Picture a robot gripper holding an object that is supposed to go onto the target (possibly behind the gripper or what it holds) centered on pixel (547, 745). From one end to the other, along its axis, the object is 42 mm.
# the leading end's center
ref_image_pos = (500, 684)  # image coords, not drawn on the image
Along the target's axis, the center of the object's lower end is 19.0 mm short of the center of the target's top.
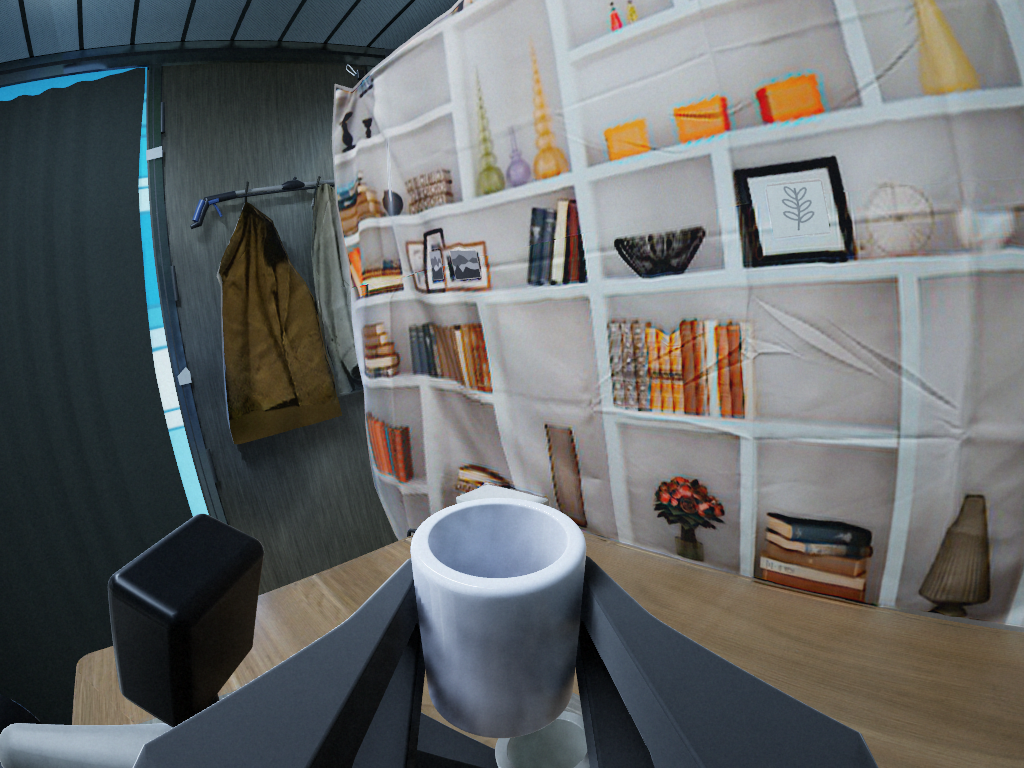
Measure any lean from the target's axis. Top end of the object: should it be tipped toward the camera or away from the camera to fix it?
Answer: away
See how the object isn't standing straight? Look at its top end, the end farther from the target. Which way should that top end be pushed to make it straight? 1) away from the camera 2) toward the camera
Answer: 1
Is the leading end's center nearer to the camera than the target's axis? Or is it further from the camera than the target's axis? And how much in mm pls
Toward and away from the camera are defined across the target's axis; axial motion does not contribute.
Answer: 5.5 mm further
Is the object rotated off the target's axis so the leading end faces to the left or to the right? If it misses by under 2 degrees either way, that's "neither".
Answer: Left
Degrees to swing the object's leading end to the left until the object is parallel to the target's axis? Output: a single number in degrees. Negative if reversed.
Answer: -8
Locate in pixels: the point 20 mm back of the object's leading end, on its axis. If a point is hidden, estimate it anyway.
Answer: (499, 623)
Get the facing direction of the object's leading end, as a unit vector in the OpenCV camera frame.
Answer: [0.00, 0.96, 0.27]
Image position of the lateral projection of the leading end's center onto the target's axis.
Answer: (537, 693)
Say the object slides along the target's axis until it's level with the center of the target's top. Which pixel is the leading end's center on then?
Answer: (513, 736)
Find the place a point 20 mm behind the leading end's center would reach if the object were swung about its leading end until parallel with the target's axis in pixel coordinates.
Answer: (485, 617)
